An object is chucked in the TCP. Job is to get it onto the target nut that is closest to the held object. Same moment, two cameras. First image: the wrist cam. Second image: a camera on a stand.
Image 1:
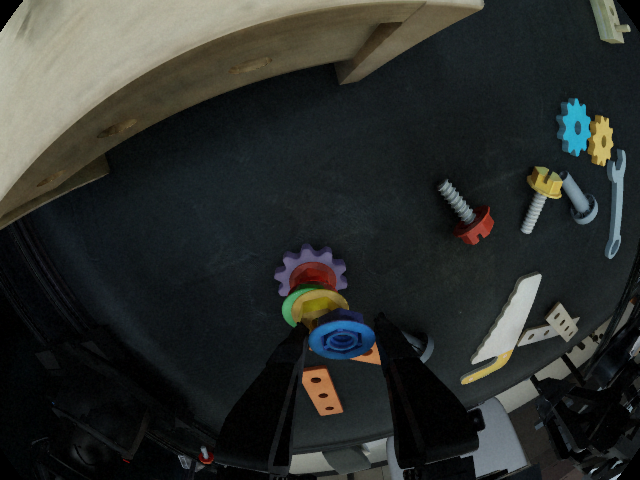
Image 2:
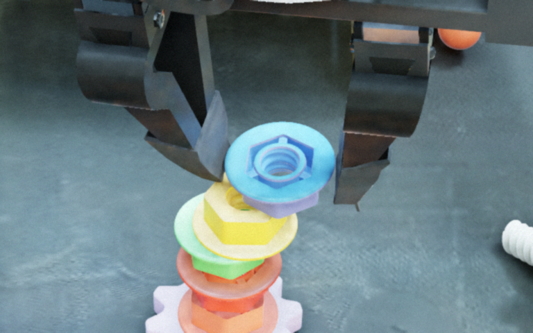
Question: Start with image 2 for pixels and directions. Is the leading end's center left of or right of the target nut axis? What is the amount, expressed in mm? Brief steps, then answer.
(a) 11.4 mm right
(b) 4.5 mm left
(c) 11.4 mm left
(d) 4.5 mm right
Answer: Leading end at (281, 187), target nut at (245, 196)
Gap along the axis ≈ 3.2 mm
Pushed straight on, it lands at (281, 194)
Its miss has a component of 35.6 px right
Scale that way ≈ 3.12 px/mm
Offset = 35.6 / 3.12 = 11.4 mm
Final answer: a

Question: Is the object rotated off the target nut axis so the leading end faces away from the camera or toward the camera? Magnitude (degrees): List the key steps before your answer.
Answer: Leading end at (281, 187)
10 mm back along its center line: (280, 165)
If it were straight, that would be at (283, 163)
The difference has a component of 2.0 px toward the camera
At about 2.11 px/mm, that's 2.0 / 2.11 = 0.9 mm
Its rear end leans asin(0.9 / 10) = 5° that way, so its leading end points away from the camera
Final answer: Away, 5°

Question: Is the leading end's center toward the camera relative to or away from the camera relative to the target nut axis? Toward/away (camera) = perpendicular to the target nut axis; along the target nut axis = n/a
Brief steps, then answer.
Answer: Image 2: leading end at (281, 187), target nut at (245, 196)
Image 1: leading end at (341, 324), target nut at (320, 325)
Let g be the gap along the axis, d the offset away from image 2's camera, and s the offset to the right in image 2
s ≈ 11.4 mm
In image 2 it looks 3.1 mm out along the axis: 0.73 g + 0.68 d - 0.01 s = 3.1
In image 1 it looks -0.2 mm out along the axis: 0.71 g - 0.7 d - 0.13 s = -0.2
Solving: g = 3.1 mm, d = 1.4 mm
Final answer: Away

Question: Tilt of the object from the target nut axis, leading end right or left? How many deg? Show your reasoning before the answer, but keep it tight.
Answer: Leading end at (281, 187)
10 mm back along its center line: (280, 165)
If it were straight, that would be at (283, 163)
The difference has a component of 2.8 px left
At about 3.18 px/mm, that's 2.8 / 3.18 = 0.9 mm
Its rear end leans asin(0.9 / 10) = 5° that way, so its leading end points right
Final answer: Right, 5°
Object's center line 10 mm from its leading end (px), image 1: (341, 338)
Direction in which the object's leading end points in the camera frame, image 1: [0.02, -0.54, 0.84]
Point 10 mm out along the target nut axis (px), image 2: (246, 172)
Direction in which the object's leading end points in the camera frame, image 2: [0.06, 0.68, 0.73]
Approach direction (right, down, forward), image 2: [-0.03, 0.75, 0.66]
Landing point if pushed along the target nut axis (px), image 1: (340, 319)

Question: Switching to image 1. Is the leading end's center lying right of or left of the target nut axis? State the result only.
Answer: Right

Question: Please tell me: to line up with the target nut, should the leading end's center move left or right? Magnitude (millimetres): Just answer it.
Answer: Left, 11.1 mm
